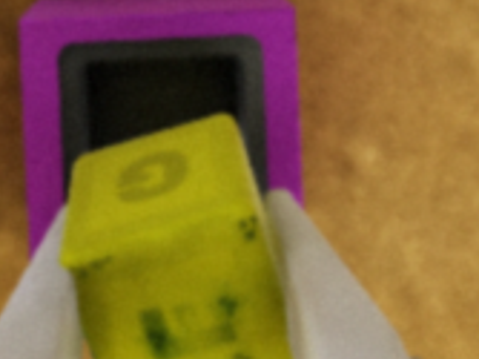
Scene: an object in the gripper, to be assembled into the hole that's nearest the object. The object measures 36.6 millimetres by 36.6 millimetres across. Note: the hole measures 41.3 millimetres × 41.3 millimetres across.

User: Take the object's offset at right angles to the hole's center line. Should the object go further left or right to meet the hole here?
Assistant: left
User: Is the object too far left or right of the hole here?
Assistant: right
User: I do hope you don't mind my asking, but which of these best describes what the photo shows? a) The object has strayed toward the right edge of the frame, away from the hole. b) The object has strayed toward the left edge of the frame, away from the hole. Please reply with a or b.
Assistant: a
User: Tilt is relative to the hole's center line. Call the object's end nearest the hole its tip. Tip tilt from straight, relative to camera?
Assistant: 11° toward the camera.
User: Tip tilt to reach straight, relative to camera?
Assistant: 11° away from the camera.
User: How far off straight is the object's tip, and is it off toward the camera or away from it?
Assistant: 11°, toward the camera
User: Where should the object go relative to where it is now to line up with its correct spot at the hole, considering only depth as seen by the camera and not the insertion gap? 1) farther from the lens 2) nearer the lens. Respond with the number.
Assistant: 2
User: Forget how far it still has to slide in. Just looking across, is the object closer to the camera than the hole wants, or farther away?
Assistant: farther away
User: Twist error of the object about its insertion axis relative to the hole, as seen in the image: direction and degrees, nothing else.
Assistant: counterclockwise 15°
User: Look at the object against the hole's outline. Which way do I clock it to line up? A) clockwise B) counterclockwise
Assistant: A
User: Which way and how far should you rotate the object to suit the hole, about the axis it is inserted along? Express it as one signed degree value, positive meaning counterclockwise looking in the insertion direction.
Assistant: -15°
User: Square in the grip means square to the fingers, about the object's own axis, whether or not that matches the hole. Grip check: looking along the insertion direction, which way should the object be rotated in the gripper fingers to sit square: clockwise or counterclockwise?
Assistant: Clockwise
